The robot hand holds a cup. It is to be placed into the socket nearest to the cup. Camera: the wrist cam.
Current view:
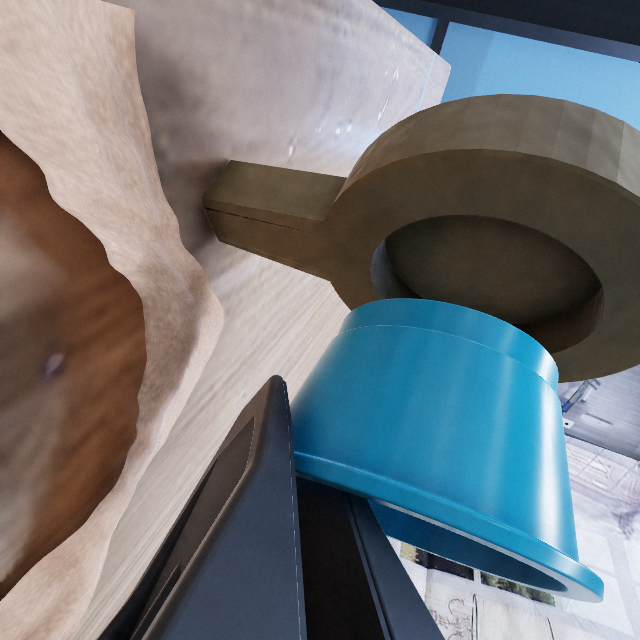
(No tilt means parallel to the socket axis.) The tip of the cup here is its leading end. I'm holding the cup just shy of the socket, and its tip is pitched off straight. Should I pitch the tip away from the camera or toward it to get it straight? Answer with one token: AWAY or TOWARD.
AWAY
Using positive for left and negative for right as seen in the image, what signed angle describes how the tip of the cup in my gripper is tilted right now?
3°
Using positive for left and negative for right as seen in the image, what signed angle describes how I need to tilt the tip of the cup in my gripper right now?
-3°
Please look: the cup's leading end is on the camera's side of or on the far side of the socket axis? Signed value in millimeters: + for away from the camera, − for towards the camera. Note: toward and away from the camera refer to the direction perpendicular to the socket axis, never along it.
1
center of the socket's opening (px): (473, 298)
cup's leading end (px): (439, 359)
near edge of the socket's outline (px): (500, 218)
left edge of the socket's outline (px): (370, 271)
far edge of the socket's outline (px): (456, 349)
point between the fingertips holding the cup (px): (285, 409)
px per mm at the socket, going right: 3.8
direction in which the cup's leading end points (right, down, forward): [0.35, -0.83, 0.43]
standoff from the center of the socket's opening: 21 mm
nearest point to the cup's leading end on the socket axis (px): (454, 362)
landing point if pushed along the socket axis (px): (459, 296)
